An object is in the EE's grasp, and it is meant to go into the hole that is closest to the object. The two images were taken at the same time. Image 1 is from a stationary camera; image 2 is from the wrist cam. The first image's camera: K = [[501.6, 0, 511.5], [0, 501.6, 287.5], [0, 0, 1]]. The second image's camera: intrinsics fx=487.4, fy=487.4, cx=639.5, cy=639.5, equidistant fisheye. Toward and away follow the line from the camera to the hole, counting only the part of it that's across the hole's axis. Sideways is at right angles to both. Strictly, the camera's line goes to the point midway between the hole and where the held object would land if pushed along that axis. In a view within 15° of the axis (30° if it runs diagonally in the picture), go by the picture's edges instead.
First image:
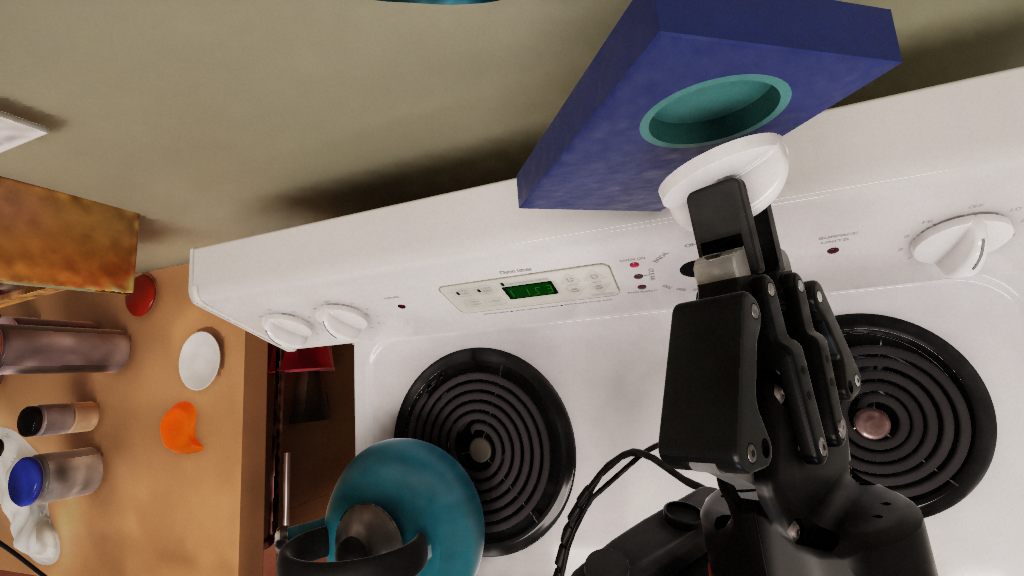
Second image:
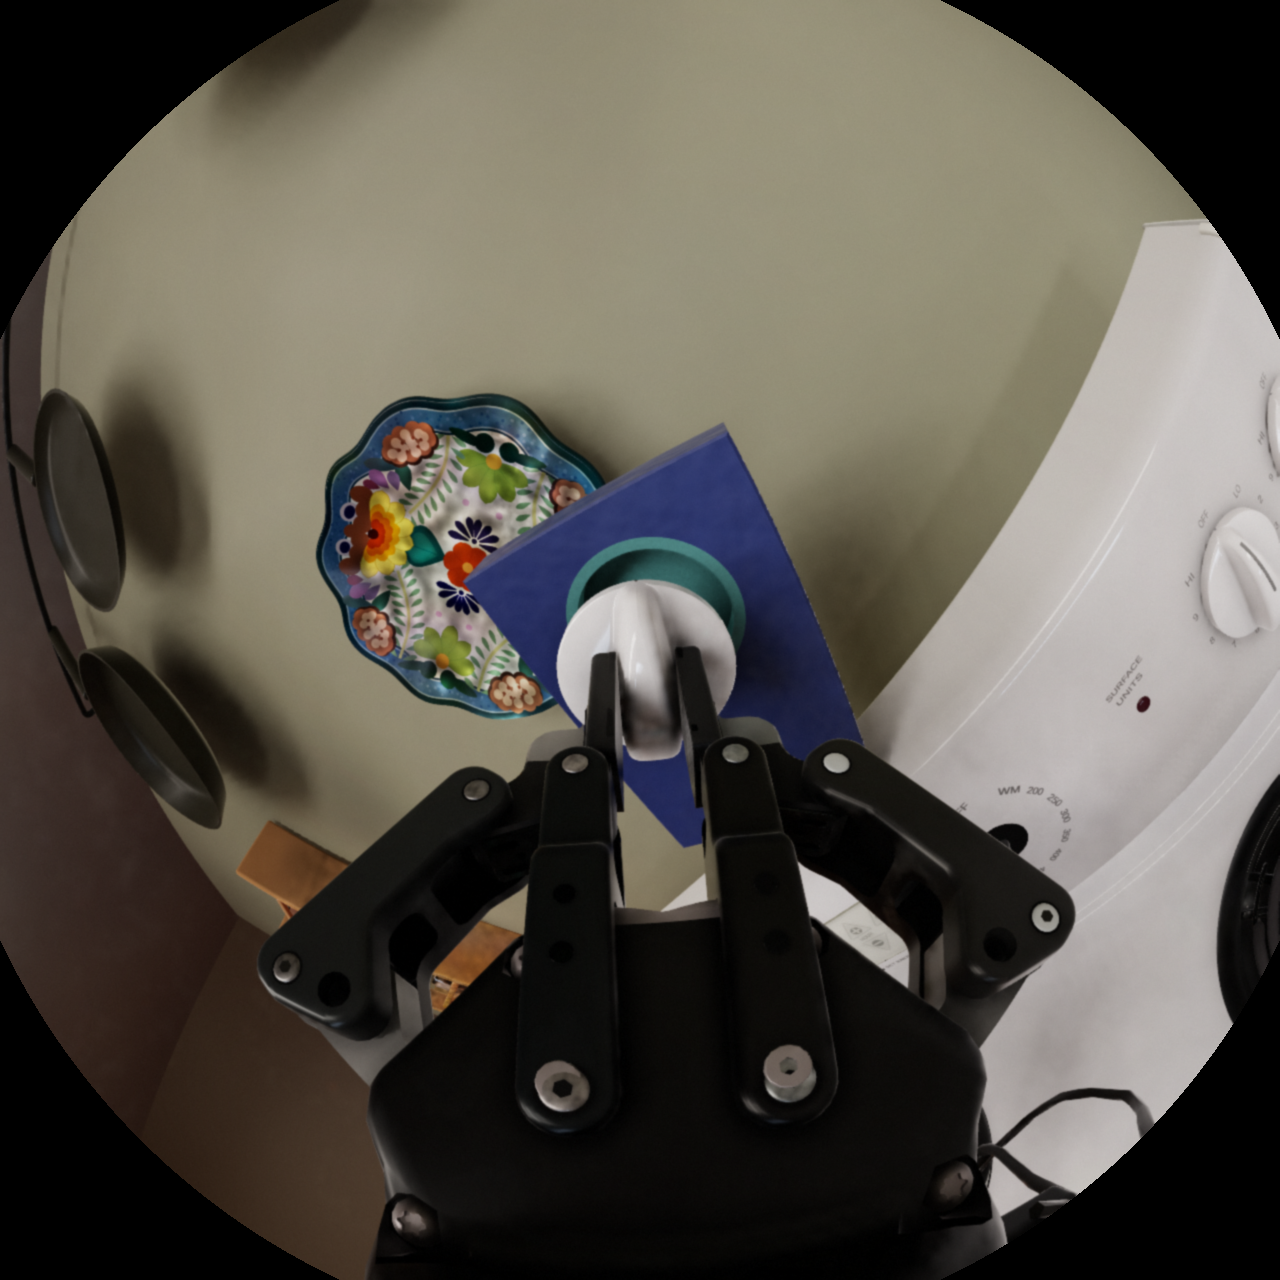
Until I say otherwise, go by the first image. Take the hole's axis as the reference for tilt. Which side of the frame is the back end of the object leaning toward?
Right
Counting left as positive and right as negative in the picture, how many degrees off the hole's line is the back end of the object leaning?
-13°
